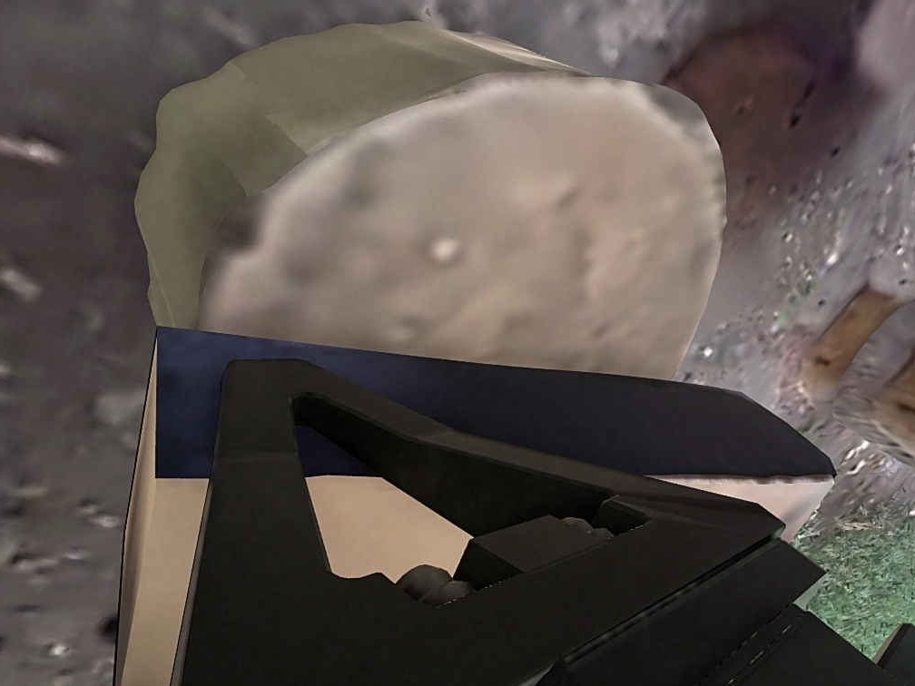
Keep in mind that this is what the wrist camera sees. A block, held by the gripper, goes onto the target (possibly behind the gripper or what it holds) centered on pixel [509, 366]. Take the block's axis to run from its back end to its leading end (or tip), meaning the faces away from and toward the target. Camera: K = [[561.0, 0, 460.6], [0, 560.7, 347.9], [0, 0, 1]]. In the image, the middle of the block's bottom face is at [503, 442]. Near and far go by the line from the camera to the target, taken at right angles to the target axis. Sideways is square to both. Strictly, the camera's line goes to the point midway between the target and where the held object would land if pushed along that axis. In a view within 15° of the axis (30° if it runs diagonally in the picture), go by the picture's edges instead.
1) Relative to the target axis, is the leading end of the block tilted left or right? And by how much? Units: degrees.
right, 1°

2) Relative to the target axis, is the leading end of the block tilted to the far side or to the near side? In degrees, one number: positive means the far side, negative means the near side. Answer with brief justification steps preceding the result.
Leading end at [503, 442]
10 mm back along its center line: [520, 464]
If it were straight, that would be at [523, 465]
The difference has a component of 2.3 px to the near side
At about 1.9 px/mm, that's 2.3 / 1.9 = 1.2 mm
Its back end leans asin(1.2 / 10) = 7° that way, so its leading end points to the far side
So: 7

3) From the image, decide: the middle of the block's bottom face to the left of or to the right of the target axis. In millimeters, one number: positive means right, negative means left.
-16.2

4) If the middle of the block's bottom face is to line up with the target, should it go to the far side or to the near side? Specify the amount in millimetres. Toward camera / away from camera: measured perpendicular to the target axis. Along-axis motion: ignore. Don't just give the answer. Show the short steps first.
Leading end at [503, 442], target at [509, 366]
Gap along the axis ≈ 15.0 mm
Pushed straight on, it lands at [478, 410]
Its miss has a component of 12.3 px to the far side
Scale that way ≈ 2.05 px/mm
Offset = 12.3 / 2.05 = 6.0 mm
So: near side, 6.0 mm
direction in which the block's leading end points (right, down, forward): [-0.41, -0.48, 0.77]
